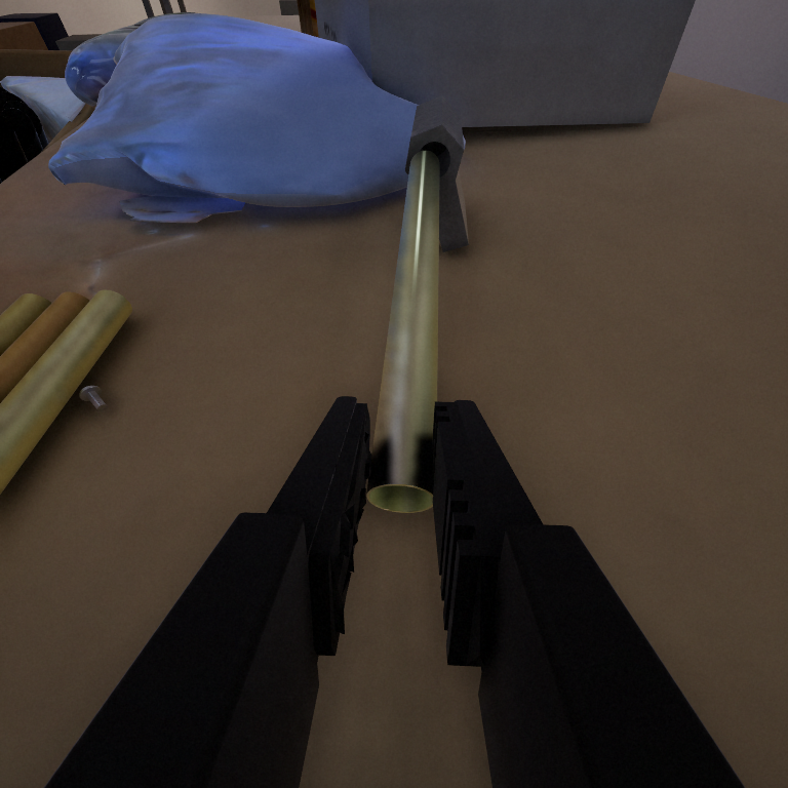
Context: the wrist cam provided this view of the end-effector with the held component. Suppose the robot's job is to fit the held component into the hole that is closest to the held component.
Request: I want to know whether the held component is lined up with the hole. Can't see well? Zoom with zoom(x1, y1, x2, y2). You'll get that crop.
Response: zoom(380, 110, 500, 230)
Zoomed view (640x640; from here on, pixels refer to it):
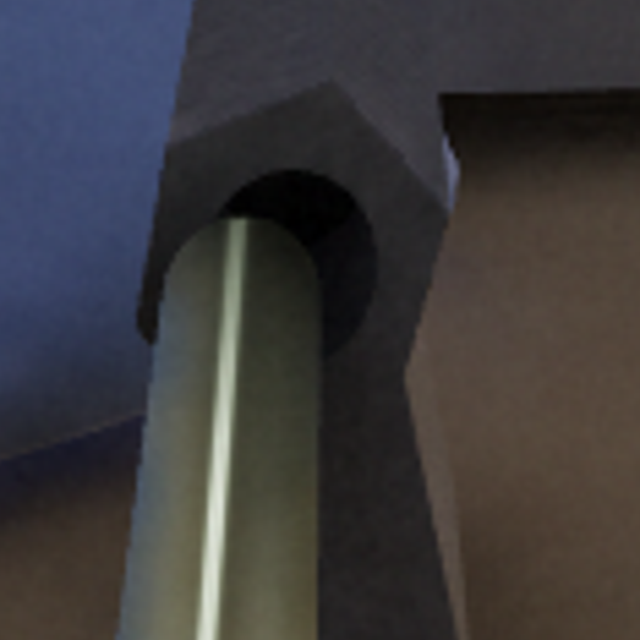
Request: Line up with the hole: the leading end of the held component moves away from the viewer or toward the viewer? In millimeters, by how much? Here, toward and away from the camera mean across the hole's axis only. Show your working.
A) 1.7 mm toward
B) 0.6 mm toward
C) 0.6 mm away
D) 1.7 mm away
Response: Leading end at x=240, y=305, hole at x=288, y=273
Gap along the axis ≈ 2.3 mm
Pushed straight in, it lands at x=241, y=295
Its miss has a component of 24.2 px away from the viewer
Scale that way ≈ 13.86 px/mm
Offset = 24.2 / 13.86 = 1.7 mm
Final answer: A
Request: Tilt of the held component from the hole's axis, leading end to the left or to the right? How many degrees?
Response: 0 deg
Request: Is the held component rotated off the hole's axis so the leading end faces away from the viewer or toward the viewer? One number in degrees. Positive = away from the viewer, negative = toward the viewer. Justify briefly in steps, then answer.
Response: If it were straight, the held component would be seen about 17° from end-on
It's seen about 20° from end-on
Its tail end leans 20 - 17 = 3° away from the viewer, so its leading end points toward the viewer
Final answer: -3
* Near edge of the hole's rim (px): x=296, y=169
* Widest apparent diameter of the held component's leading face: 174 px
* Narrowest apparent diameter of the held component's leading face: 158 px
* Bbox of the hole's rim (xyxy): [198, 169, 377, 370]
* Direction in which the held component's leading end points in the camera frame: [0.08, -0.78, 0.62]
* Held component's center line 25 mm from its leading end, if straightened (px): x=229, y=426
